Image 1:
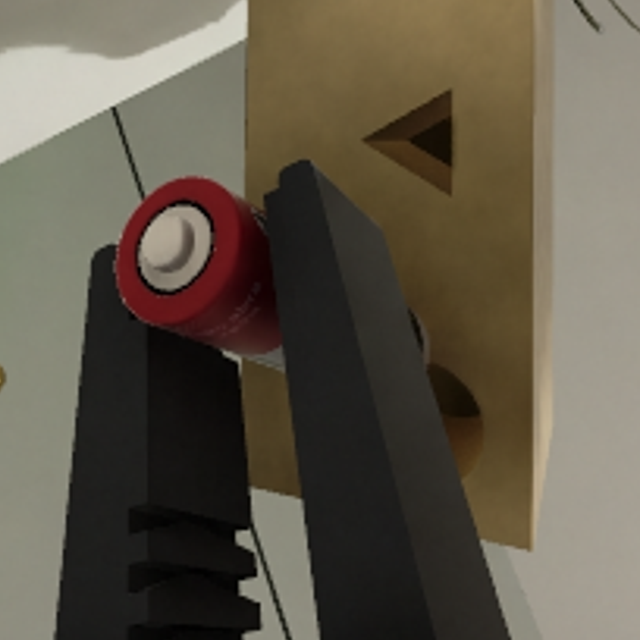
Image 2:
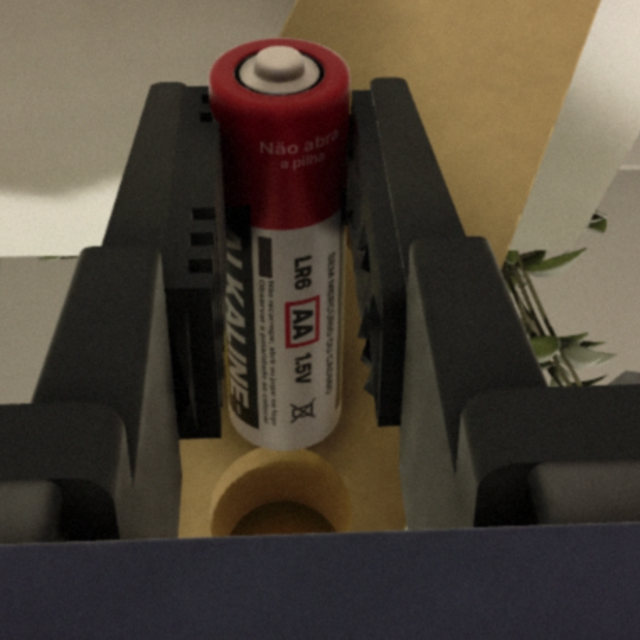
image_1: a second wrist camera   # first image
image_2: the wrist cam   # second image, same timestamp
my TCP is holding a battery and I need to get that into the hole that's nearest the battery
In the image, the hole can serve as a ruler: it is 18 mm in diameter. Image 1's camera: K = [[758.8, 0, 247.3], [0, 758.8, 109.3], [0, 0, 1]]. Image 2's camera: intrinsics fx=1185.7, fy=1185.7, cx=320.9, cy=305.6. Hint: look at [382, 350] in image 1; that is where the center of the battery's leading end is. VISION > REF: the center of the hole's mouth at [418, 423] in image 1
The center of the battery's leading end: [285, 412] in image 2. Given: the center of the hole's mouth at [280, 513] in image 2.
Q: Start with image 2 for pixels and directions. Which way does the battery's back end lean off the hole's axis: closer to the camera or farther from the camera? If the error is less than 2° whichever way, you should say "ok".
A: Farther
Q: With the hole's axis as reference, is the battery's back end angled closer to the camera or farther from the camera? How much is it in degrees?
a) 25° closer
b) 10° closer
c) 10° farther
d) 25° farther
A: d
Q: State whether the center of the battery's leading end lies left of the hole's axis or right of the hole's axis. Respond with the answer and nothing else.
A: Right
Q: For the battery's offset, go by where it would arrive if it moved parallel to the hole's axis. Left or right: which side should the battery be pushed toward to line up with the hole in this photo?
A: left
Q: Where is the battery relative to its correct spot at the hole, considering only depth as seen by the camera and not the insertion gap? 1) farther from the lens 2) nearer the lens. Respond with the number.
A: 1
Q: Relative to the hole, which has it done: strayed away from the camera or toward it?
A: away
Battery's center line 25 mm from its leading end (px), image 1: [297, 308]
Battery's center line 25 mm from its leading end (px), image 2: [282, 258]
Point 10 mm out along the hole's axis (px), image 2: [279, 494]
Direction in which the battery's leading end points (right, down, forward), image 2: [-0.01, 0.75, 0.67]
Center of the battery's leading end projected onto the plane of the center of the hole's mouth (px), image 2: [285, 424]
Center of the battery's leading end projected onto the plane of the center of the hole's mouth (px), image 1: [392, 341]
